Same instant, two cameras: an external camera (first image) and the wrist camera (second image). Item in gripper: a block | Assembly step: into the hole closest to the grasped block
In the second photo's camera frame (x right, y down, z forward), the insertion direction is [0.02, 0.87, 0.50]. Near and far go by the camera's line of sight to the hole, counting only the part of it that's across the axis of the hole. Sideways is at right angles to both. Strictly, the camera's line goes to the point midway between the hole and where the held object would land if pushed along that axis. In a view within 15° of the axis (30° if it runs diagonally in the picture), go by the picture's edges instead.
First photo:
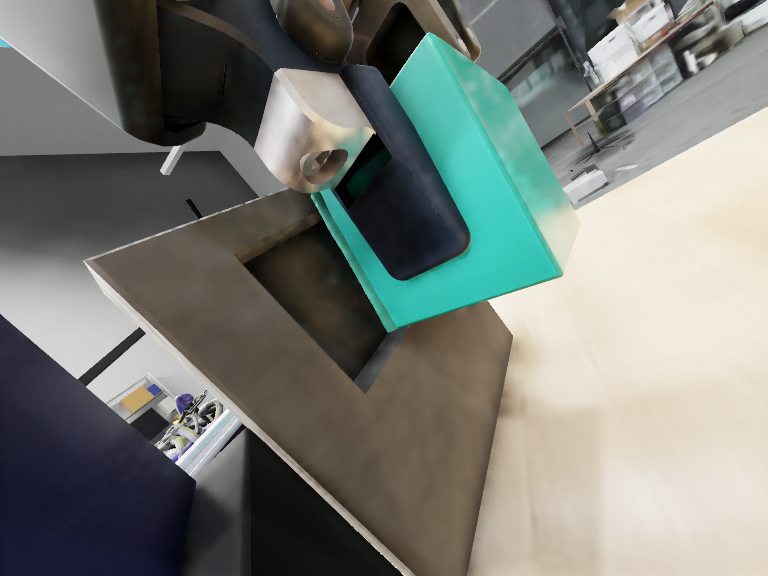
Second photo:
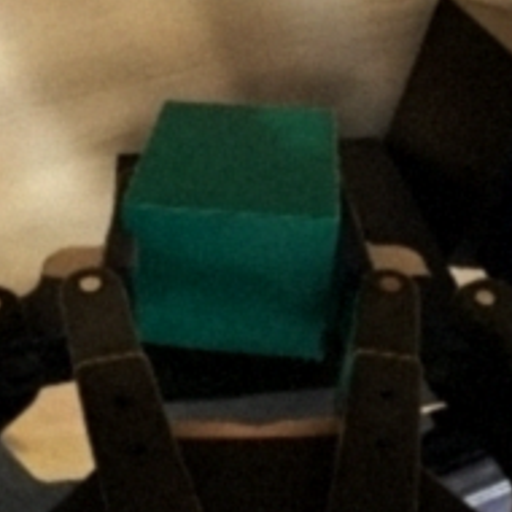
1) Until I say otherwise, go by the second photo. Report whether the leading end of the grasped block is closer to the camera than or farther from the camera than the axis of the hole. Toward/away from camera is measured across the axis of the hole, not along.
closer
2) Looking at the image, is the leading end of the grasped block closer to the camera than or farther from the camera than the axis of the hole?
closer
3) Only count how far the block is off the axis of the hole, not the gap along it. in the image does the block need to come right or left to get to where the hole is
right
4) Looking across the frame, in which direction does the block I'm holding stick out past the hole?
To the left.
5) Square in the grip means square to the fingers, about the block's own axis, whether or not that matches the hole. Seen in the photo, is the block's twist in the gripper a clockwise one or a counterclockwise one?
It's a clockwise twist.
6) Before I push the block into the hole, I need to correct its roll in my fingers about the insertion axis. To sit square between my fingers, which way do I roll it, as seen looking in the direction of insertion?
Counterclockwise
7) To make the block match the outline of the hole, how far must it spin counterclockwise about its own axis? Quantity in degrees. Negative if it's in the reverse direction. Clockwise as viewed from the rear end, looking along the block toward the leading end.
+13
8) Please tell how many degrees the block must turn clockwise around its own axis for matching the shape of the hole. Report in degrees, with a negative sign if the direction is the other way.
-13
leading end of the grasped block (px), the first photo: [393, 247]
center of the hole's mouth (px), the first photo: [358, 278]
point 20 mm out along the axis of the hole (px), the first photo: [403, 248]
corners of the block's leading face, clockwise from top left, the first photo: [308, 200], [399, 187], [451, 279], [384, 334]
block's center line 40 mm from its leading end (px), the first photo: [502, 171]
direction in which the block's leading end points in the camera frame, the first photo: [-0.61, 0.33, 0.72]
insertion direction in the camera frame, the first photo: [-0.61, 0.34, 0.71]
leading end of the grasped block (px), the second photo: [239, 292]
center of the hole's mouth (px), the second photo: [310, 290]
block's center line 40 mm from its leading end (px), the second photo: [241, 172]
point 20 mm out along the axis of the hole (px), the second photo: [316, 236]
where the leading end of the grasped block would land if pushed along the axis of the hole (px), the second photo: [239, 296]
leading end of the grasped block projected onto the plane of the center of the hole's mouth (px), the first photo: [390, 249]
